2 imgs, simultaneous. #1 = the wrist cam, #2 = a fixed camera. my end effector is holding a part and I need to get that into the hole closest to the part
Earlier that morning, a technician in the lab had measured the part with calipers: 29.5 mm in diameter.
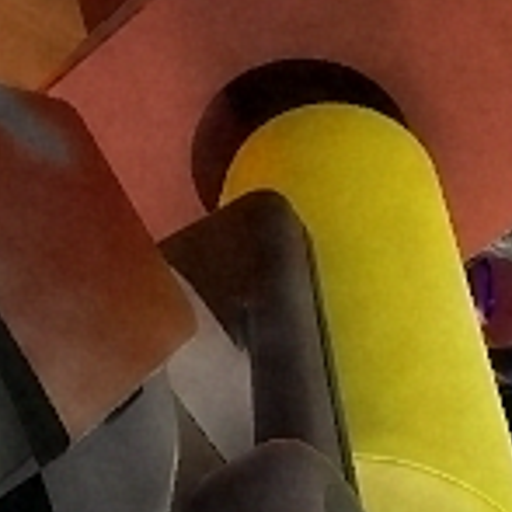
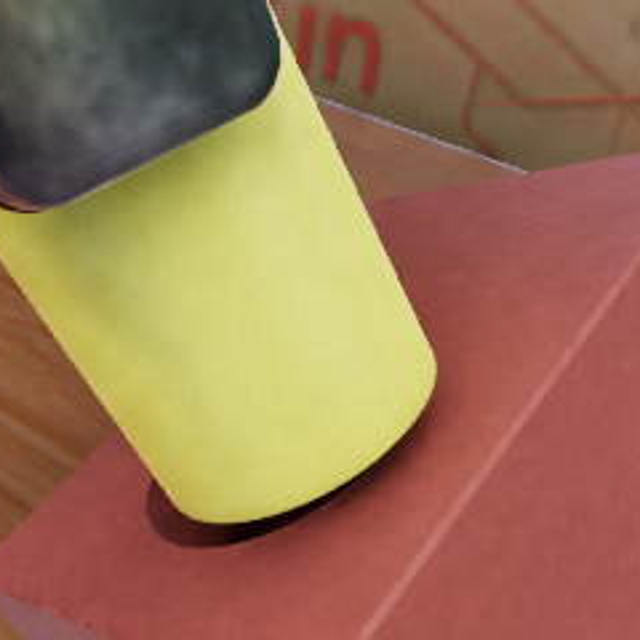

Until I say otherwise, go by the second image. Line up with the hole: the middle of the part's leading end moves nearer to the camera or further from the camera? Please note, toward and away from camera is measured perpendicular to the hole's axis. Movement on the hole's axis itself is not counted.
Further

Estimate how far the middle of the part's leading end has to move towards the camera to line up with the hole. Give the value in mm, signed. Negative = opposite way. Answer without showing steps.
-4.8

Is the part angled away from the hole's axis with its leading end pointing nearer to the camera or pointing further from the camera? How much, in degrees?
1 degree nearer
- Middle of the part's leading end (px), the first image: [331, 203]
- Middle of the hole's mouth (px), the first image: [303, 164]
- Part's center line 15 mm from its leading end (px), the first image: [332, 263]
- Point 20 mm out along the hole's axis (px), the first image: [297, 243]
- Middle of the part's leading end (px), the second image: [297, 422]
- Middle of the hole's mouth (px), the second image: [271, 442]
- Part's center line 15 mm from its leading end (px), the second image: [224, 296]
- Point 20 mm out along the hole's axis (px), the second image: [174, 284]
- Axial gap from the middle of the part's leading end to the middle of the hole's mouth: 3.0 mm
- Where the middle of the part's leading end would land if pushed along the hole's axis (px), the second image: [310, 444]
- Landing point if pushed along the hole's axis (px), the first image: [331, 192]
